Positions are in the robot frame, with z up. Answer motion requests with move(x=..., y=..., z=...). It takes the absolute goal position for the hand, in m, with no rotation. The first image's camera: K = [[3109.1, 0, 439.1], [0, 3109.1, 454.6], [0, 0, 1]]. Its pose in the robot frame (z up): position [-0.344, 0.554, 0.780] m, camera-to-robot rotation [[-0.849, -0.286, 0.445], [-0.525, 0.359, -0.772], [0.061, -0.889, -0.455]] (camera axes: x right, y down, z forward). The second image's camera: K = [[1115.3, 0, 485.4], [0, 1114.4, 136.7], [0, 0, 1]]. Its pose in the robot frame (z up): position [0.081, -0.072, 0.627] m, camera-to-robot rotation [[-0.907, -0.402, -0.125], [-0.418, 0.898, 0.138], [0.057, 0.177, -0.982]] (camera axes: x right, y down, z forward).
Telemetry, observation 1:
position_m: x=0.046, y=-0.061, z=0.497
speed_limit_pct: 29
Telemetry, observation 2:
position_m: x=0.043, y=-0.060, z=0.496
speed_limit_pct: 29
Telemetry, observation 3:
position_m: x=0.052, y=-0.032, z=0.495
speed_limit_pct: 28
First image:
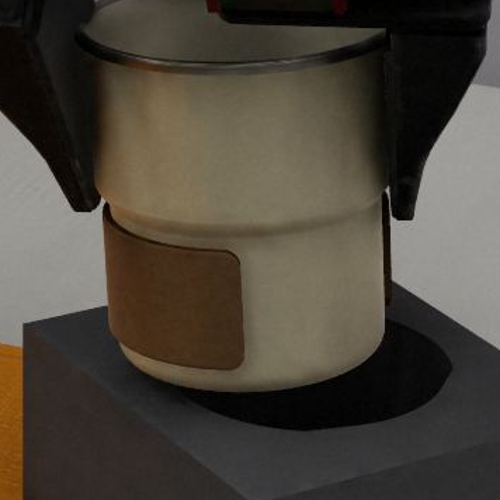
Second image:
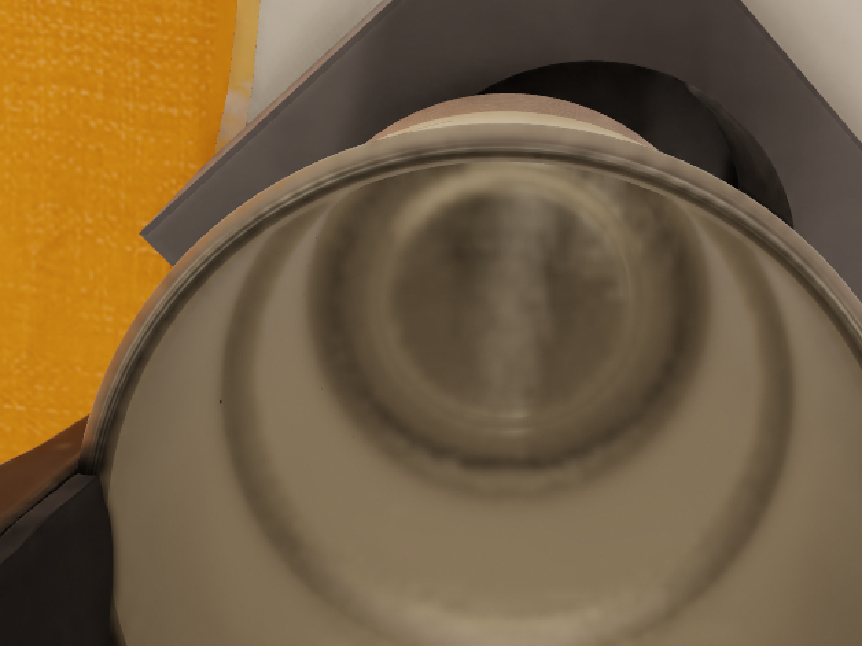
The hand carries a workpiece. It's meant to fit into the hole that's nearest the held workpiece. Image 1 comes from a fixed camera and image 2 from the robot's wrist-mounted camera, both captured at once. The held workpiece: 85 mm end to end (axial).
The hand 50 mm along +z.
move(x=0.052, y=-0.032, z=0.545)
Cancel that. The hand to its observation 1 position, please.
move(x=0.046, y=-0.061, z=0.497)
